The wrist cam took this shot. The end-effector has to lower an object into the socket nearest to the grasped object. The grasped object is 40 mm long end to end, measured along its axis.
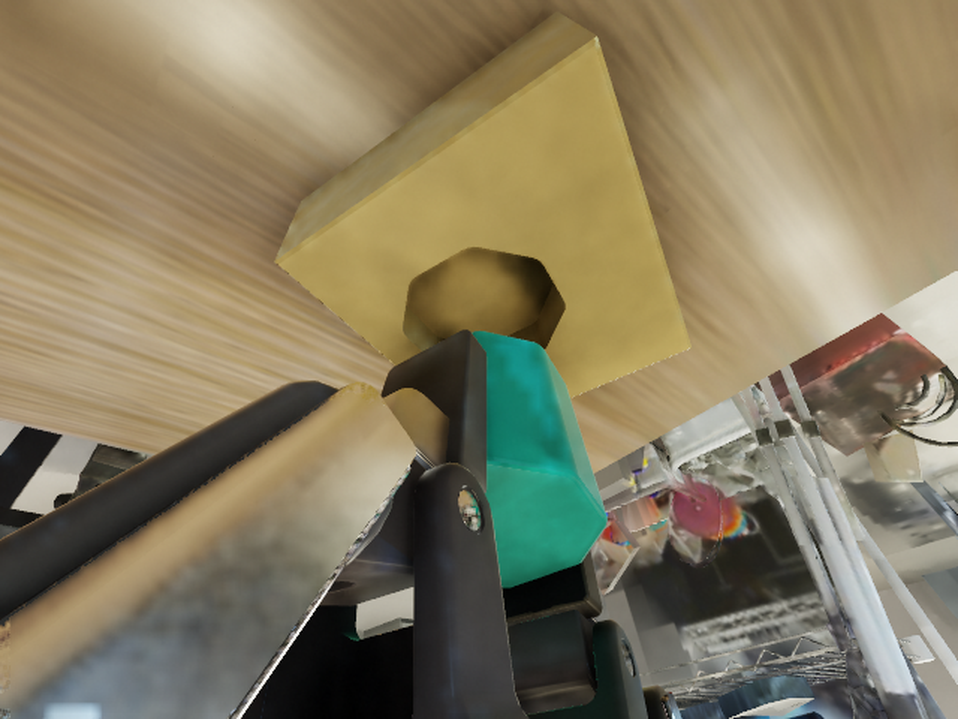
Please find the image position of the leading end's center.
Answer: [489, 394]
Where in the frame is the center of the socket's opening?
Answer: [484, 319]
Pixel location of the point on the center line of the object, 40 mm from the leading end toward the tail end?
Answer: [496, 536]
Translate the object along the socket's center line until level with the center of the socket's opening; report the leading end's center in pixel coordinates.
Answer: [485, 366]
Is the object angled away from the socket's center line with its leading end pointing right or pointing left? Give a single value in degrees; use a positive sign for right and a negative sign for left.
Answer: 3.4
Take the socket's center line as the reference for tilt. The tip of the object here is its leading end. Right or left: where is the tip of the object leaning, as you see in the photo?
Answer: right
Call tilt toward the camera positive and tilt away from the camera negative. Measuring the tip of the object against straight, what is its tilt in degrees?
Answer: -11.8°
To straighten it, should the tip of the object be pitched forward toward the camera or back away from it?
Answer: The tip should be pitched forward toward the camera.
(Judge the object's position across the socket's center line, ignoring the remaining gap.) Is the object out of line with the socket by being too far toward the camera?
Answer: No
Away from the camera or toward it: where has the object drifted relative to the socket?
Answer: Away from it
